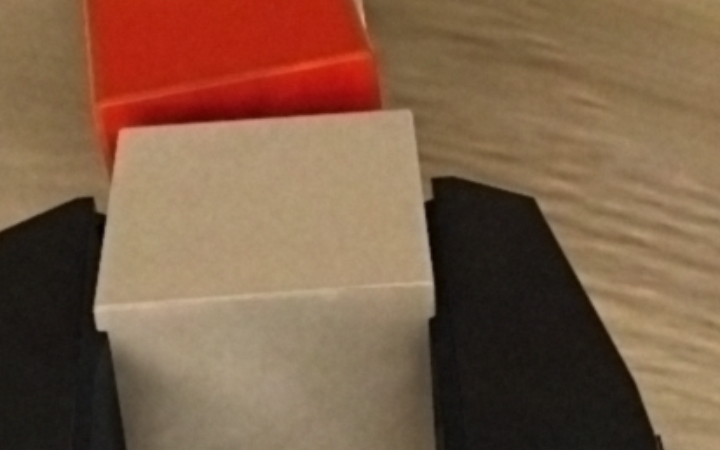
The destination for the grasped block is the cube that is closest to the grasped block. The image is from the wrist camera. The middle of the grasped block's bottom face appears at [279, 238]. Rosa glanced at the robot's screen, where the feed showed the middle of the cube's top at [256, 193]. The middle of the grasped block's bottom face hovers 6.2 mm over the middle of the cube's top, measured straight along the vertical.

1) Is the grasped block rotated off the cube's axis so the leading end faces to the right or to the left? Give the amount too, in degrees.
right, 7°
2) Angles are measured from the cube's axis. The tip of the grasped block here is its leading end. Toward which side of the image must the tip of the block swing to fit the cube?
Left
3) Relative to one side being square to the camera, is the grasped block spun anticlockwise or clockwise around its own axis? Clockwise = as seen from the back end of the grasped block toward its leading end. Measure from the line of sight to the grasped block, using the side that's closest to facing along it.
anticlockwise
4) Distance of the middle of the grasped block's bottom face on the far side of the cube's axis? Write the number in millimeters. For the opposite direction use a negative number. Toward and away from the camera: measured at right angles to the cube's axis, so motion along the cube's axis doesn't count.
2.0
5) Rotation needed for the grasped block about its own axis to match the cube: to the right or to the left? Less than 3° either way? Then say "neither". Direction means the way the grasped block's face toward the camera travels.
left
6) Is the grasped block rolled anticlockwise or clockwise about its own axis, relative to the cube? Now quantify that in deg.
clockwise, 4°
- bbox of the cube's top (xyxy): [86, 50, 407, 326]
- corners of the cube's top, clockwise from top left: [86, 103], [377, 50], [407, 273], [144, 326]
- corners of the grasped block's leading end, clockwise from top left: [118, 125], [411, 105], [423, 339], [158, 359]
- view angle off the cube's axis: 33°
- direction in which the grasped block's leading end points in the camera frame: [-0.09, -0.58, 0.81]
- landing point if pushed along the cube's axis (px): [272, 206]
